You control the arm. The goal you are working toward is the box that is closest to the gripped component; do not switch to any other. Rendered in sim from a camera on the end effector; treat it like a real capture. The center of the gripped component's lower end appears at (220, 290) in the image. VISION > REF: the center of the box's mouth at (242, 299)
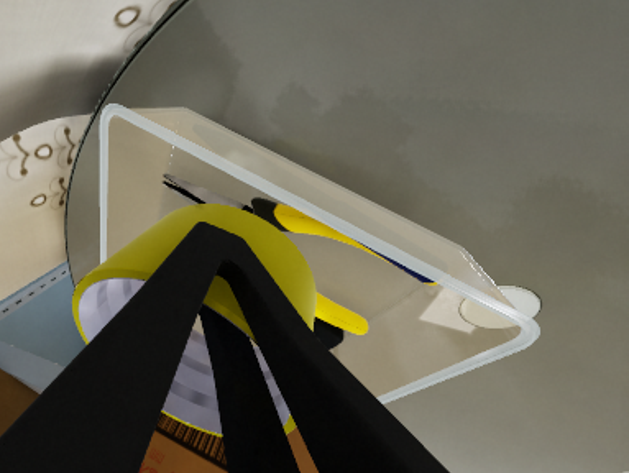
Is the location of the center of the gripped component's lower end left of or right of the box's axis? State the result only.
Left
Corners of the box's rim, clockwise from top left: (102, 106), (544, 337), (331, 422), (101, 282)
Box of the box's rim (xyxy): [101, 106, 544, 422]
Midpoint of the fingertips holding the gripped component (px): (208, 247)
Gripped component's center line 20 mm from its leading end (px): (203, 319)
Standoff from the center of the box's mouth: 3 mm
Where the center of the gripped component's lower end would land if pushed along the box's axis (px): (222, 287)
